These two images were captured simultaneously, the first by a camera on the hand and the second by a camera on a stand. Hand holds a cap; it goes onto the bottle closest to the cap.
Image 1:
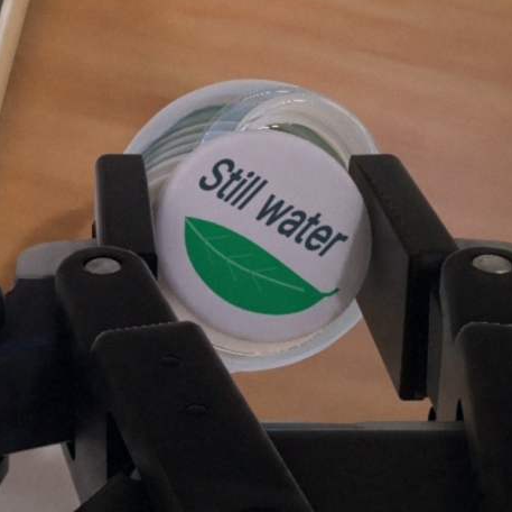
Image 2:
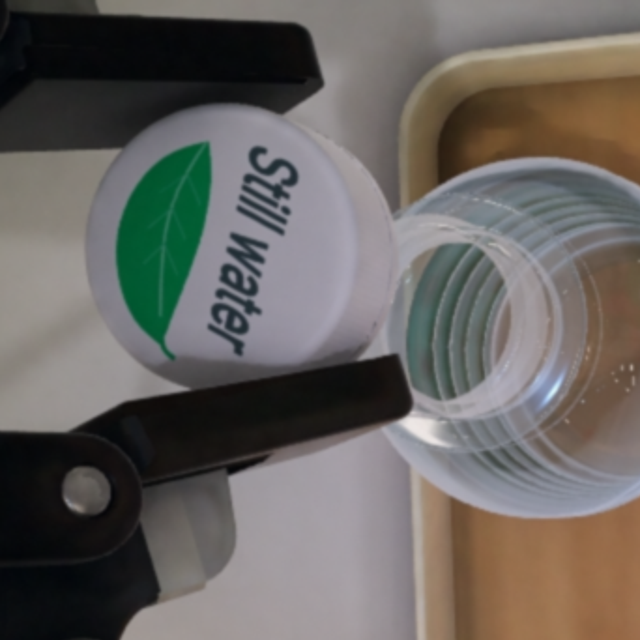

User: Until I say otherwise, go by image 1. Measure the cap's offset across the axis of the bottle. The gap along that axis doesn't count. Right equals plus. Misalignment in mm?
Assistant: -10.7 mm

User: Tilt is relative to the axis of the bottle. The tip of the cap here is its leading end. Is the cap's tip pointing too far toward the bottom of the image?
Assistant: Yes

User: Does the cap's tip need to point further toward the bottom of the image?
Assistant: No

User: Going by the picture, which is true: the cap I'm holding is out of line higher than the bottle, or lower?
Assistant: lower
